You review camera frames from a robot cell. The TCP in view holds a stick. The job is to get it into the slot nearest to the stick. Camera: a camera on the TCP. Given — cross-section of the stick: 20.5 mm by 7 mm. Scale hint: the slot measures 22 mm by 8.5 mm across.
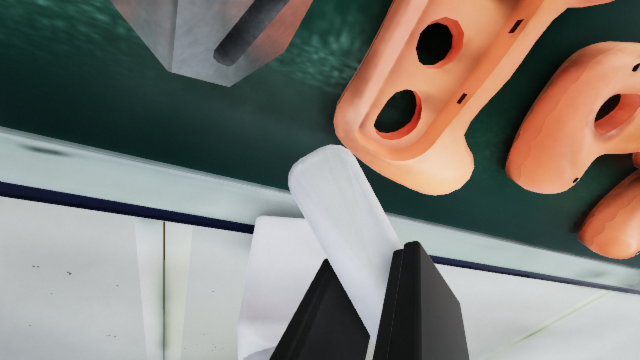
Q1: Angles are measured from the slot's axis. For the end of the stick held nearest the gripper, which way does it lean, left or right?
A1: left
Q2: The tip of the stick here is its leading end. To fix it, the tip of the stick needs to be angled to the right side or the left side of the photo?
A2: It needs to be angled to the left side.
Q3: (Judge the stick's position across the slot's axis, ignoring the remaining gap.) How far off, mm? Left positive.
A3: 8.2 mm
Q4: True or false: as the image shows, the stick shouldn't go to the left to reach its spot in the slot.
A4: True
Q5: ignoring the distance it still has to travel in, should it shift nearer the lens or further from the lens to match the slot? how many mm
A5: nearer the lens, 13.1 mm
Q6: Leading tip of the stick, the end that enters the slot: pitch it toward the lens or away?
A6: Toward the lens
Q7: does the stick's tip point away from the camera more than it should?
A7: yes
